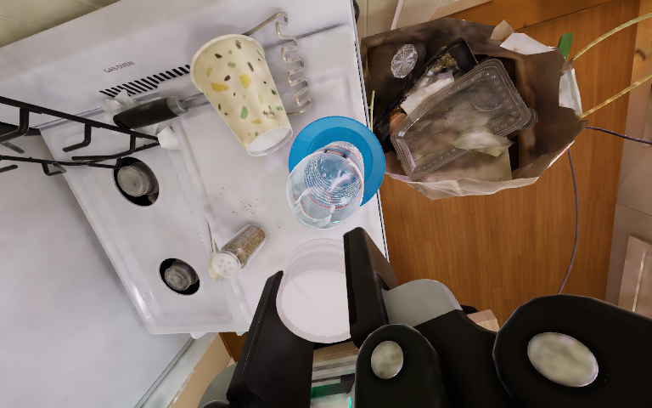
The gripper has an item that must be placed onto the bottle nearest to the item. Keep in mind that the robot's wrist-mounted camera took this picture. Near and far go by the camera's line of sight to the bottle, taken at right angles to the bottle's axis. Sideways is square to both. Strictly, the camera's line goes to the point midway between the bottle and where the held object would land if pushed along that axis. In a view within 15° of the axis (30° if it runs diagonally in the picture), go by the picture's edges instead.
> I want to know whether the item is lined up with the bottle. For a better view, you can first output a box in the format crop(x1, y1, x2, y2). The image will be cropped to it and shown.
crop(230, 150, 460, 380)
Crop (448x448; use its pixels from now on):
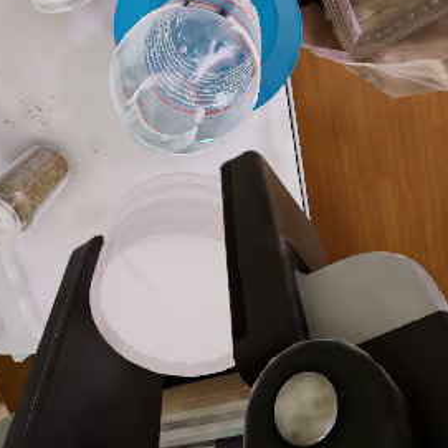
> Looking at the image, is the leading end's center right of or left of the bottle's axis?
Right
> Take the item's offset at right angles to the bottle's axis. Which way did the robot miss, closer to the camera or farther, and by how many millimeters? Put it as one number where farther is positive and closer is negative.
-12.3 mm
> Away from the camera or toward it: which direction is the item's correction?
Away from the camera.
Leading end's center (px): [186, 245]
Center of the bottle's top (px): [161, 120]
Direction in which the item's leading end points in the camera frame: [0.06, -0.35, 0.93]
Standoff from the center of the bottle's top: 71.0 mm
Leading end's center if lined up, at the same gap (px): [80, 260]
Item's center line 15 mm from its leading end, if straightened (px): [170, 309]
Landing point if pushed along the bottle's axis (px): [221, 108]
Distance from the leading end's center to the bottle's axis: 20.4 mm
